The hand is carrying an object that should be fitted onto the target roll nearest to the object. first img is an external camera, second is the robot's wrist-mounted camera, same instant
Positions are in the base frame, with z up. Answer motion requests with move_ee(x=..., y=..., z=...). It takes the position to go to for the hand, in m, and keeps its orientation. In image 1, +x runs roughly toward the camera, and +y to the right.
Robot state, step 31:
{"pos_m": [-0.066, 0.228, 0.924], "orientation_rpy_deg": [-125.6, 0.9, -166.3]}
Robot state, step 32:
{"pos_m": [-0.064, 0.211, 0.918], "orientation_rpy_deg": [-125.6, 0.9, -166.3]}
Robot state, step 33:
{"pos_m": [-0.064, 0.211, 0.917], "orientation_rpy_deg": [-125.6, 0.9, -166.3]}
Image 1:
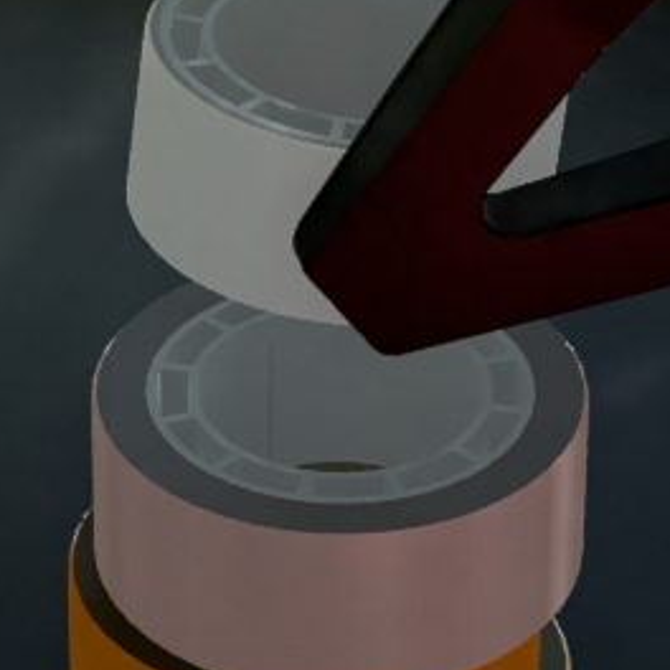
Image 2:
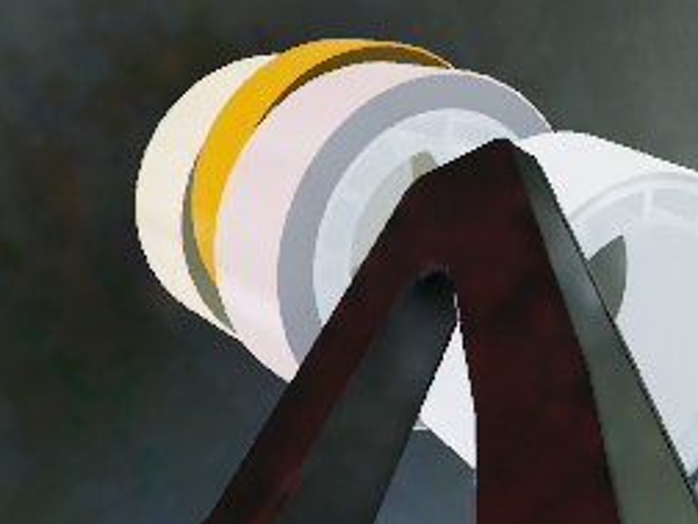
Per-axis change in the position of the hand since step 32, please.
[0.000, 0.000, -0.001]
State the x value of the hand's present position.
-0.064
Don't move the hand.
move_ee(x=-0.064, y=0.211, z=0.917)
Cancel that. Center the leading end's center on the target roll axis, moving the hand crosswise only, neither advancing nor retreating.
move_ee(x=-0.061, y=0.212, z=0.917)
